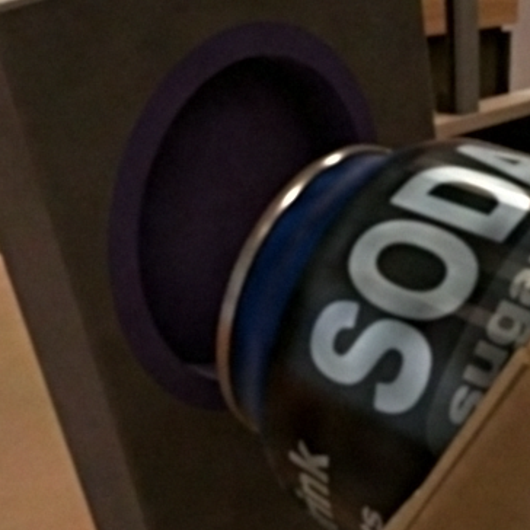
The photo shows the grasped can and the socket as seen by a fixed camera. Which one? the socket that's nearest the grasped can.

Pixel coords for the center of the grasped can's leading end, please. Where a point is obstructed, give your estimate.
[326, 291]

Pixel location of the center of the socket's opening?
[267, 221]

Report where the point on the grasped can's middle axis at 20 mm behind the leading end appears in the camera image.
[420, 337]

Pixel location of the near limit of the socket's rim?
[144, 186]

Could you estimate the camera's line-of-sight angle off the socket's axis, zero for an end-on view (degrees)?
48

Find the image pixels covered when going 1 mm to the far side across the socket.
3.7

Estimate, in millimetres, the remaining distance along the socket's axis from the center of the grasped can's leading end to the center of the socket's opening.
11.7 mm

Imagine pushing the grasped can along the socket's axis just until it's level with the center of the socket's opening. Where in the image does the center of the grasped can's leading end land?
[277, 278]

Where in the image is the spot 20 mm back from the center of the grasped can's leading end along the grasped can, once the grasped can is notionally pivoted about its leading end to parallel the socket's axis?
[423, 318]

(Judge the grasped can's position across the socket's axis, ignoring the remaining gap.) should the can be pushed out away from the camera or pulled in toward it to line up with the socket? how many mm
pulled in toward the camera, 6.7 mm

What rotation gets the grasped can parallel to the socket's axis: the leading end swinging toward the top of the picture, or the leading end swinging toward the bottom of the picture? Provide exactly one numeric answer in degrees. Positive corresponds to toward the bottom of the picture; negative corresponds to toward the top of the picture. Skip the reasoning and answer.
9

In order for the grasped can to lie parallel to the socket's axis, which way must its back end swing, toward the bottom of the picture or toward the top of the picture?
Up

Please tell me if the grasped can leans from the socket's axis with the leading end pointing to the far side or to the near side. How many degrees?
3 degrees to the near side

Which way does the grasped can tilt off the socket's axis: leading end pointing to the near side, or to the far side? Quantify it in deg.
3 degrees to the near side

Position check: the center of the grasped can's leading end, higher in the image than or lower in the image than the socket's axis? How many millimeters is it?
9.9 mm lower

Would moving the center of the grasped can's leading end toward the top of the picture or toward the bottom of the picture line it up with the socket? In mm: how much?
9.9 mm up
